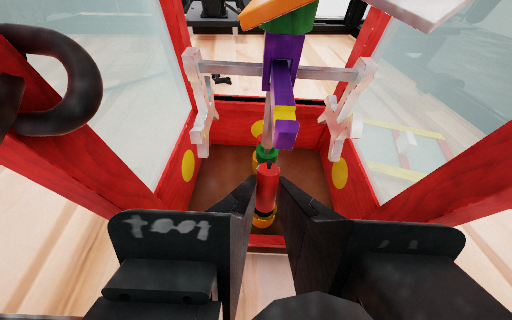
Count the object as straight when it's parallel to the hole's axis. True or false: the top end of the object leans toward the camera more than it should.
False
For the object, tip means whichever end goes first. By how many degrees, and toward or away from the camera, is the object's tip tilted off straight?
19.7 degrees, toward the camera.
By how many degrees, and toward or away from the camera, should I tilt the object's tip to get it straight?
19.7 degrees, away from the camera.
